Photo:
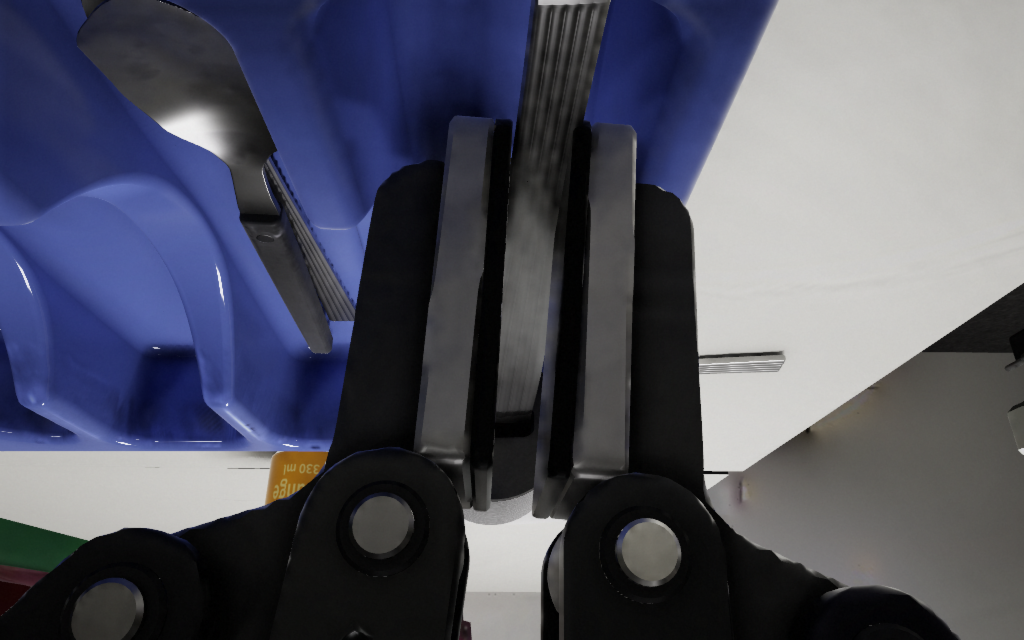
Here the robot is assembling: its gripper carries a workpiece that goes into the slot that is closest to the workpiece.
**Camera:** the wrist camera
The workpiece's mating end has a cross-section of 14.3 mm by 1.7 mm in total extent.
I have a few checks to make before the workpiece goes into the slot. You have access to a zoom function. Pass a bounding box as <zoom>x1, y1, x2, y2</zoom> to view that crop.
<zoom>400, 330, 570, 500</zoom>
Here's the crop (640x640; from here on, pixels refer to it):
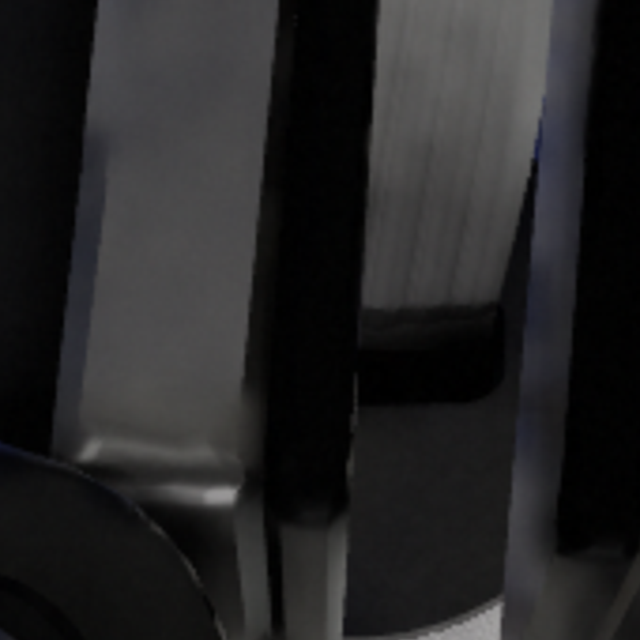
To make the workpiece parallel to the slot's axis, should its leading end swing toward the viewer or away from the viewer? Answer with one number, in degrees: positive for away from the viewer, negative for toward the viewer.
1
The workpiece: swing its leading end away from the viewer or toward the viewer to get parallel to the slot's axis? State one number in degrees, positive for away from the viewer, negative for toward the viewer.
1
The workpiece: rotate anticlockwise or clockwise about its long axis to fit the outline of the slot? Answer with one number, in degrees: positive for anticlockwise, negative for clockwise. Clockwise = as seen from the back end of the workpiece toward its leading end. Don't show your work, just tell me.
-7
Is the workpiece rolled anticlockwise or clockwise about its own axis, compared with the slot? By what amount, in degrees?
anticlockwise, 7°
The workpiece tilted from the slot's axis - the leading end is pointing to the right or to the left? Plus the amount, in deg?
left, 1°
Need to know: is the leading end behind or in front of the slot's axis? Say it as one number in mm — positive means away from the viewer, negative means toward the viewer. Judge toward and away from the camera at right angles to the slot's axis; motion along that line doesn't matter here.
1.8
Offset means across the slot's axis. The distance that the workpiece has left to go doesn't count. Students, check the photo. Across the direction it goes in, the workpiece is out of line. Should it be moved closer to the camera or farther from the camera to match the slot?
Closer
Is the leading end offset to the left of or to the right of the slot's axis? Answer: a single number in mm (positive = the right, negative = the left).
1.8
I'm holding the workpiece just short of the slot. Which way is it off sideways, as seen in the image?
Right.
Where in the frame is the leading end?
(381, 321)
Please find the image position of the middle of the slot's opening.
(350, 353)
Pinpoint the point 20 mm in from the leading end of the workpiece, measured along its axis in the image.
(398, 206)
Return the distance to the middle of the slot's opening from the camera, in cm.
16.2 cm
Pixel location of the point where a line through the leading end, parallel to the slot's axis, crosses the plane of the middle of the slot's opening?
(380, 327)
